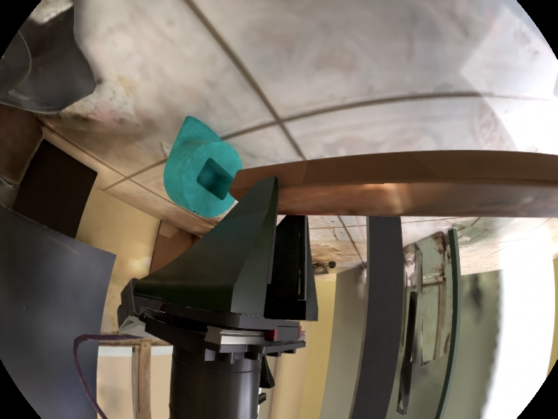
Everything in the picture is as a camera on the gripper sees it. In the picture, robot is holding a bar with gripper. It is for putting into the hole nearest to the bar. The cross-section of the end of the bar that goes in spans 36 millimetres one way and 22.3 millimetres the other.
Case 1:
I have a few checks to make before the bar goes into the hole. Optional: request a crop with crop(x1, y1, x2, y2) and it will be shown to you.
crop(190, 60, 520, 390)
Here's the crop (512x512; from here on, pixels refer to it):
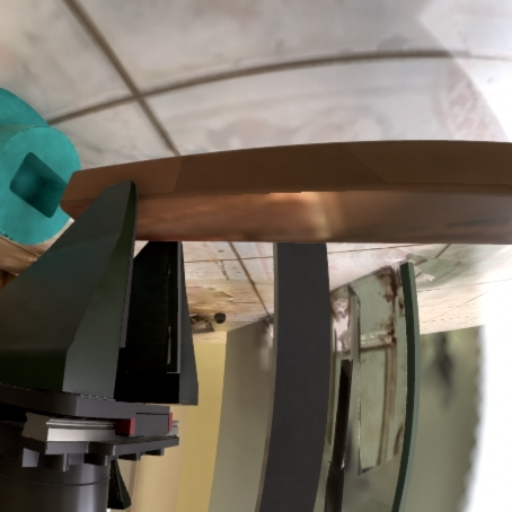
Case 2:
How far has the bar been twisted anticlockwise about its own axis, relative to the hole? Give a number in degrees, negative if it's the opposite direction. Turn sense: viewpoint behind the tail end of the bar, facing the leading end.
-4
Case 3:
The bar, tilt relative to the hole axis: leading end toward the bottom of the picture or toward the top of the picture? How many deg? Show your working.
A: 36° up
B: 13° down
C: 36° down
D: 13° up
Leading end at (88, 206)
50 mm back along its center line: (176, 202)
If it were straight, that would be at (174, 230)
The difference has a component of 27.1 px toward the top of the picture
At about 2.35 px/mm, that's 27.1 / 2.35 = 11.5 mm
Its tail end leans asin(11.5 / 50) = 13° that way, so its leading end points toward the bottom of the picture
Answer: B
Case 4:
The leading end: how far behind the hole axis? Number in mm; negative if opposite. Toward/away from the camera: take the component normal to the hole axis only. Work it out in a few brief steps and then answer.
Leading end at (88, 206), hole at (40, 186)
Gap along the axis ≈ 26.9 mm
Pushed straight in, it lands at (53, 197)
Its miss has a component of 15.4 px away from the viewer
Scale that way ≈ 1.35 px/mm
Offset = 15.4 / 1.35 = 11.4 mm
Answer: 11.4
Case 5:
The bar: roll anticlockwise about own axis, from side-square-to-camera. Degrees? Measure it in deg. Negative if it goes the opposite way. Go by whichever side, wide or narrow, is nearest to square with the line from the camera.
-34
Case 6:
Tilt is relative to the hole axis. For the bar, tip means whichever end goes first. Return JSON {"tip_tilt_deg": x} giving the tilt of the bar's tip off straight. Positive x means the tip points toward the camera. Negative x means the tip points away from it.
{"tip_tilt_deg": -2}
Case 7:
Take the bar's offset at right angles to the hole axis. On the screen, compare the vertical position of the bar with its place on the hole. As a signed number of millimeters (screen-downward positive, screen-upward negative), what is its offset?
+4.2 mm
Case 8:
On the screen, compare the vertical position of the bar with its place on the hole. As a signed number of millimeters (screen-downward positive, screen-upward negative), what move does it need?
-4.2 mm
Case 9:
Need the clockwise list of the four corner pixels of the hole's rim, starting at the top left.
(29, 149), (69, 185), (51, 220), (7, 188)
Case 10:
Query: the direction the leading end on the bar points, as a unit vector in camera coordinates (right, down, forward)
[-0.83, -0.01, 0.56]
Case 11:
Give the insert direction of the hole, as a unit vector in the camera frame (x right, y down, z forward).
[-0.81, -0.24, 0.53]
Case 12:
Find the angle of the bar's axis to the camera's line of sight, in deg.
48°
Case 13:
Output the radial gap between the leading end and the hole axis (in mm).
12.1 mm
